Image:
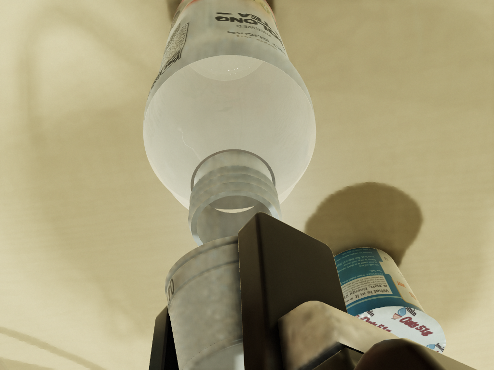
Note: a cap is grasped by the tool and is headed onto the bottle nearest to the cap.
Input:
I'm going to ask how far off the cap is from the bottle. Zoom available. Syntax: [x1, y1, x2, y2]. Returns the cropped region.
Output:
[120, 150, 330, 360]
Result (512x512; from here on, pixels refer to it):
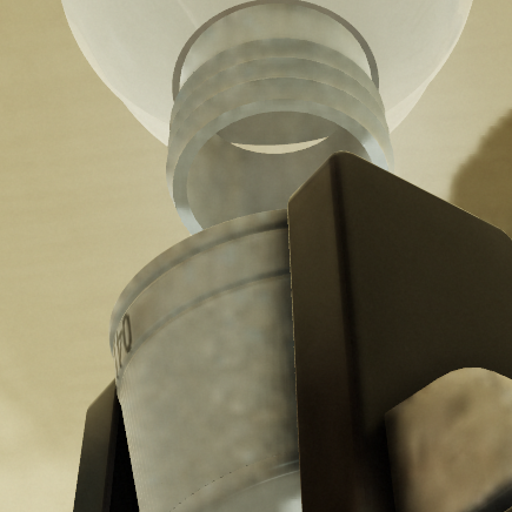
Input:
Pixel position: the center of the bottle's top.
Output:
(281, 188)
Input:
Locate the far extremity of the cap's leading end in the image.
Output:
(274, 392)
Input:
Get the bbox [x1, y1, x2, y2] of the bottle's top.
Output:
[172, 98, 389, 270]
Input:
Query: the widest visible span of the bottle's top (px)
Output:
218
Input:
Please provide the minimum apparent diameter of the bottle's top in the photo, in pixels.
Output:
170
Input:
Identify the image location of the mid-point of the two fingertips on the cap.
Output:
(288, 318)
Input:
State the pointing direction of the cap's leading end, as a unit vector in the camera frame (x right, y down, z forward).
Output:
[-0.20, -0.70, 0.68]
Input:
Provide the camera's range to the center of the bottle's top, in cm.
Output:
13.0 cm
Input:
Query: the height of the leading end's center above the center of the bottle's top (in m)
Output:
0.021
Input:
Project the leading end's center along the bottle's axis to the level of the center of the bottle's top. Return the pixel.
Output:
(268, 179)
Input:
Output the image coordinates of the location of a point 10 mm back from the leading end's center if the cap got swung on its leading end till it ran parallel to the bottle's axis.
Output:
(277, 387)
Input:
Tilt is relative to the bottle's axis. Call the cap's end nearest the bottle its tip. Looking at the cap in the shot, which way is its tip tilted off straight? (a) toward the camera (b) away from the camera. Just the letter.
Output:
a
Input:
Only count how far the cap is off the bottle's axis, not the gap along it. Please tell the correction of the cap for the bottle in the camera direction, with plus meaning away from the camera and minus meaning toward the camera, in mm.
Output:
+1 mm
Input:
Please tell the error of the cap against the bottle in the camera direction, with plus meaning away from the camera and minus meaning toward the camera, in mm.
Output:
-1 mm
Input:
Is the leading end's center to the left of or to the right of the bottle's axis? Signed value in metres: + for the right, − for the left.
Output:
-0.001
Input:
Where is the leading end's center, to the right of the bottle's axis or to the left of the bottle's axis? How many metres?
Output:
0.001 m left
